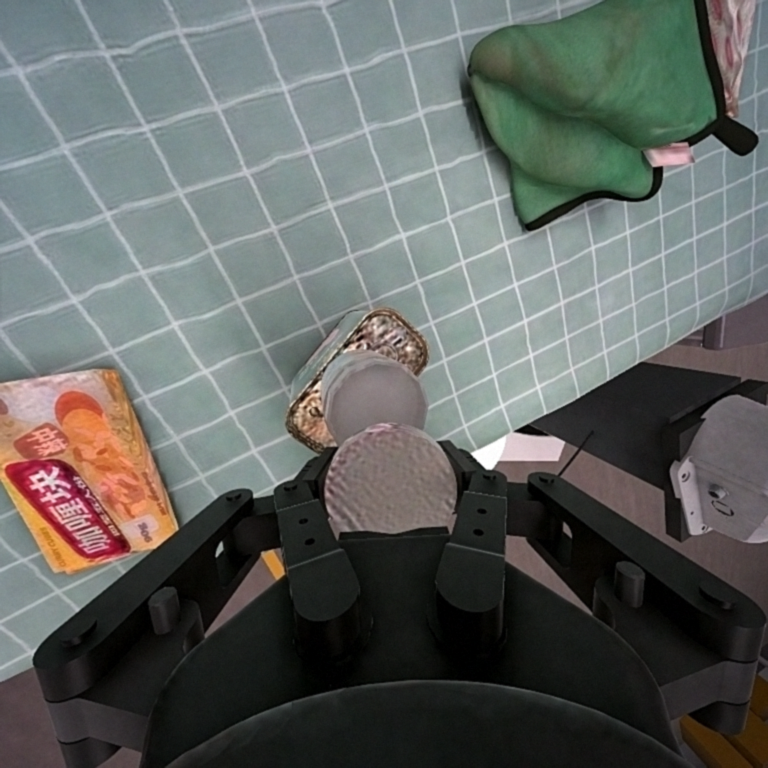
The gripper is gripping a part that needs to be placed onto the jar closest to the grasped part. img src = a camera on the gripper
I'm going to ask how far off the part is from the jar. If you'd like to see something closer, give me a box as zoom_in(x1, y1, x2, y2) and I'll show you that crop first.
zoom_in(170, 310, 530, 670)
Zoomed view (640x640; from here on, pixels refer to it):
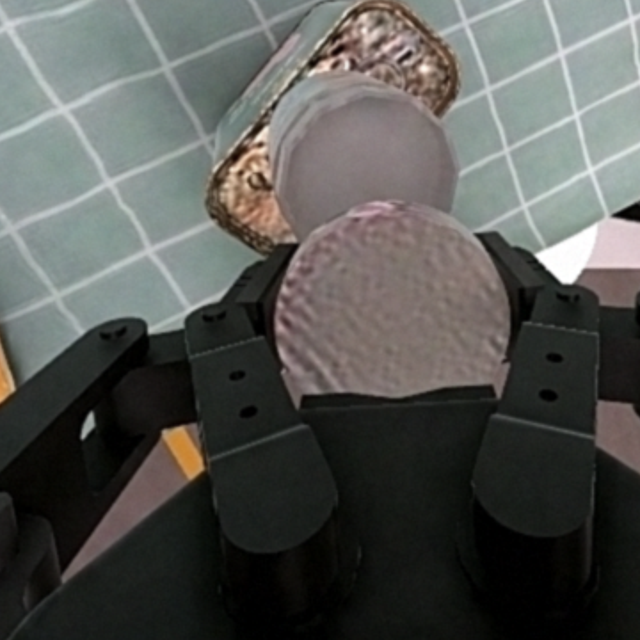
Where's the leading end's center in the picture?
(391, 304)
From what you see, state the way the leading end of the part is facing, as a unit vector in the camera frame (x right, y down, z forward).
[-0.01, -0.18, 0.98]
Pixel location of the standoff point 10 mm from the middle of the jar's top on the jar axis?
(384, 196)
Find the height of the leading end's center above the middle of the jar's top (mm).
13.1 mm
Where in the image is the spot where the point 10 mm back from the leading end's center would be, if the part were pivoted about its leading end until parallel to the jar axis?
(403, 328)
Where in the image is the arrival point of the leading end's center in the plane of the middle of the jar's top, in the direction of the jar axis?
(377, 278)
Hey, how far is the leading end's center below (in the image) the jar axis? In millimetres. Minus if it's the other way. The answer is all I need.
27.7
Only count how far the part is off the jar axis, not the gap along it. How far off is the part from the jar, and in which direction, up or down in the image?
27.7 mm down
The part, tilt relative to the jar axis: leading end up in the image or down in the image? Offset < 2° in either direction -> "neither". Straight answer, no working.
down
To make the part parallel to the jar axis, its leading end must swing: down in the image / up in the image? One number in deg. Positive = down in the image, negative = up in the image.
-4
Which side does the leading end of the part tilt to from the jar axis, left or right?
right
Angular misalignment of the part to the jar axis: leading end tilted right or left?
right
